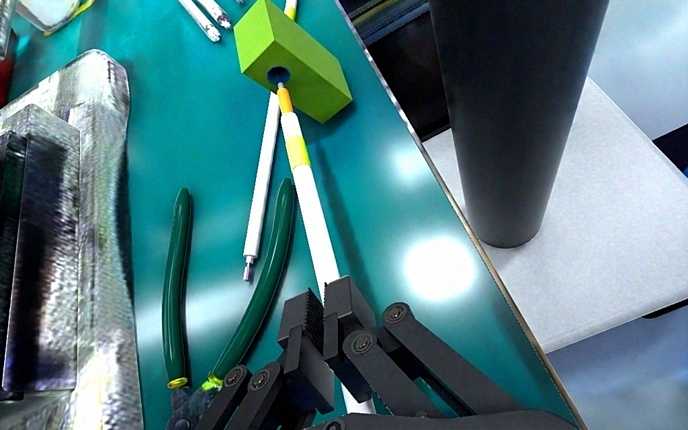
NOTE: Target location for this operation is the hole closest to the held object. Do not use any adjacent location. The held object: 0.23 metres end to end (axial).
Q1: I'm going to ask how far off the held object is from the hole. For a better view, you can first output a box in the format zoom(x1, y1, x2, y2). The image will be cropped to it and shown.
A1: zoom(220, 40, 320, 140)
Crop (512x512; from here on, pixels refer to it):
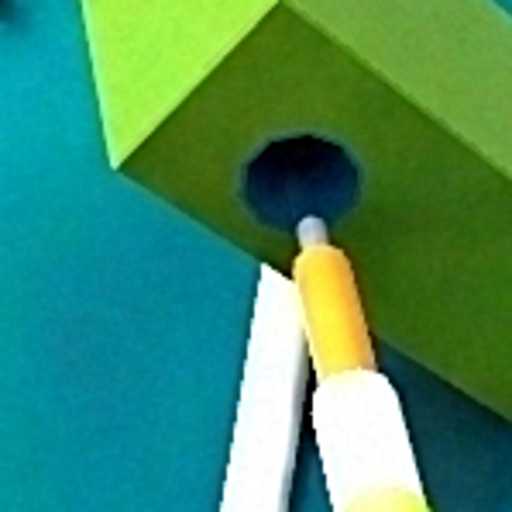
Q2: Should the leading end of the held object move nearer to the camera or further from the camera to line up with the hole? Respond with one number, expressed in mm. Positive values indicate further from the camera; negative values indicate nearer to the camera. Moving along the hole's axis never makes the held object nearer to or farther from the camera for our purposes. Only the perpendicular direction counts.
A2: -3.8
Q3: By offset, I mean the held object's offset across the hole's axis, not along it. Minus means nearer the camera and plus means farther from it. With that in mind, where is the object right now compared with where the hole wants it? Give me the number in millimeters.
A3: +3.8 mm
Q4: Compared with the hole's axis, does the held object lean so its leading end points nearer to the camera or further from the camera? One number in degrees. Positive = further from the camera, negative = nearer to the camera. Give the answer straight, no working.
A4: 6
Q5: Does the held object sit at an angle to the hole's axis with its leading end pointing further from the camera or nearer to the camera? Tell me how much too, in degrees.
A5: 6 degrees further
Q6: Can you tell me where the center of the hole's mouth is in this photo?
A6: [301, 183]
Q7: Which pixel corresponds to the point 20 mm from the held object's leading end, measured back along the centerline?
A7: [344, 363]
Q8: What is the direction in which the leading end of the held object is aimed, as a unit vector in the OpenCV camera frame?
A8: [-0.24, -0.81, 0.54]
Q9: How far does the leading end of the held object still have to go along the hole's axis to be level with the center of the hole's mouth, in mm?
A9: 1.5 mm
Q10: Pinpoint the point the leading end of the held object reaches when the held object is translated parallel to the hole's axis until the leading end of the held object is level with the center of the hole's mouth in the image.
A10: [308, 215]
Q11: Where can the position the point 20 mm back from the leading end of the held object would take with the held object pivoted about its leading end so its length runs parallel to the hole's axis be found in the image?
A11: [347, 379]
